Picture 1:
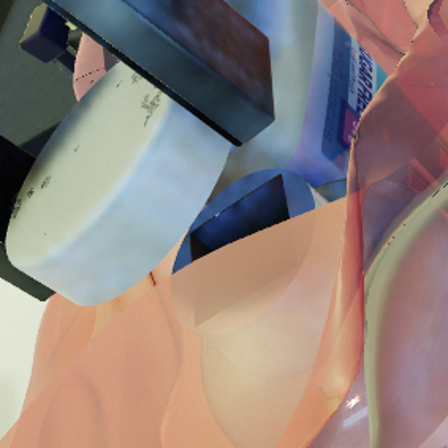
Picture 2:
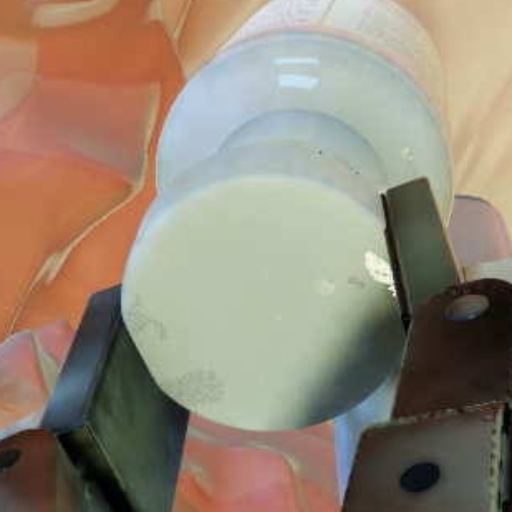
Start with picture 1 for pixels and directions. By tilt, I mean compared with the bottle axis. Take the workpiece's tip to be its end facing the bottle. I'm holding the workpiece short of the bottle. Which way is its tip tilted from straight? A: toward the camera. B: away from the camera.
A

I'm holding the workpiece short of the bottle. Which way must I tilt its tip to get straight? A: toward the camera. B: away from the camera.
B

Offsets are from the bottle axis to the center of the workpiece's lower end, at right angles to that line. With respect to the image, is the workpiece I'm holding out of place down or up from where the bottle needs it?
down

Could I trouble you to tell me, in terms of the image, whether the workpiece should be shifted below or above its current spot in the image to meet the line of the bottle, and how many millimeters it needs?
Above, 1.5 mm
